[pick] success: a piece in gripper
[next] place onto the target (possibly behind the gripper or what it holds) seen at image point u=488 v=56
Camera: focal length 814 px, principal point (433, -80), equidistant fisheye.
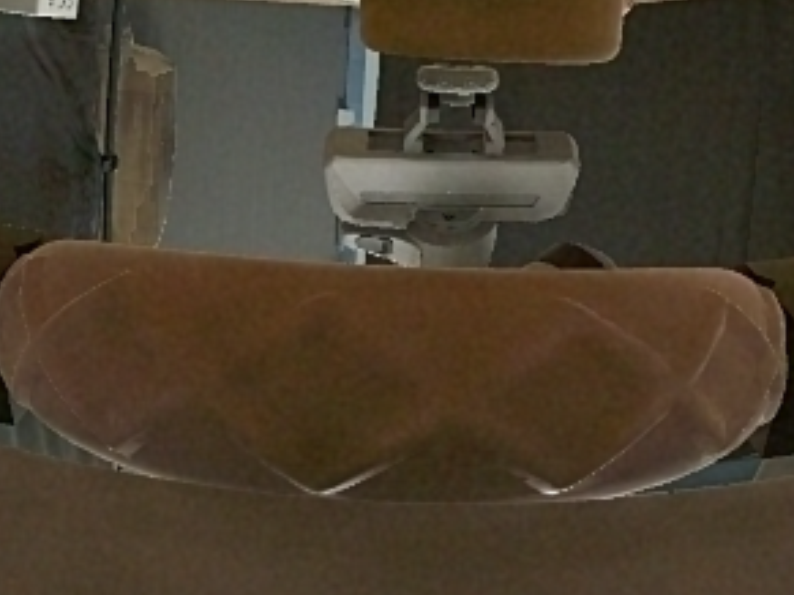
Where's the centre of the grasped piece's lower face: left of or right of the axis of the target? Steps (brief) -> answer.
Leading end at (393, 274), target at (488, 56)
Gap along the axis ≈ 22.9 mm
Pushed straight on, it lands at (404, 52)
Its miss has a component of 84.3 px left
Scale that way ≈ 10.1 px/mm
Offset = 84.3 / 10.1 = 8.3 mm
Answer: left

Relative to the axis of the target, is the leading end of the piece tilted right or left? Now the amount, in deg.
left, 1°

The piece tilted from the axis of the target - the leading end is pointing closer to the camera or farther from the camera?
farther
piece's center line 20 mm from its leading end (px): (386, 463)
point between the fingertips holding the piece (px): (392, 315)
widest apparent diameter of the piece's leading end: 712 px
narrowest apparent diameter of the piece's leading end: 33 px
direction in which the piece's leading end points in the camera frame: [0.03, -0.90, 0.44]
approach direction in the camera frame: [0.05, -0.99, 0.13]
